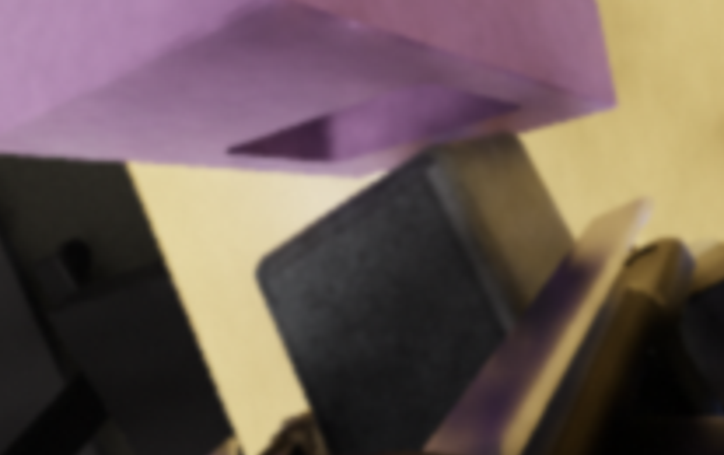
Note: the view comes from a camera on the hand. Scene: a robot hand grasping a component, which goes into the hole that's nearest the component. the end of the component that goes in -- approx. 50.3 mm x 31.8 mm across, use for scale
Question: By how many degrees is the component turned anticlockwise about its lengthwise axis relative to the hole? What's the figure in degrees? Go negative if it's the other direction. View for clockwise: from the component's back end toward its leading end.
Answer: 0
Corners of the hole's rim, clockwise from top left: [215, 152], [424, 80], [528, 107], [336, 163]

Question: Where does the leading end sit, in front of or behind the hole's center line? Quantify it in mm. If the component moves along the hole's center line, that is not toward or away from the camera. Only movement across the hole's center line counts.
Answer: Can't tell exactly from this view: somewhere between 11.0 mm in front and 2.0 mm behind. A closer look or another angle would help.
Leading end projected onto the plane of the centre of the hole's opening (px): [374, 129]

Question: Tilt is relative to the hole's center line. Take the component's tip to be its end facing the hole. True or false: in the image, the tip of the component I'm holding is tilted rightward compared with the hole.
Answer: False
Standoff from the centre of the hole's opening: 12.1 mm
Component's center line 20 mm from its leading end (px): [428, 288]
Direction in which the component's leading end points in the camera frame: [-0.46, -0.86, 0.21]
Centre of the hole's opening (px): [372, 129]
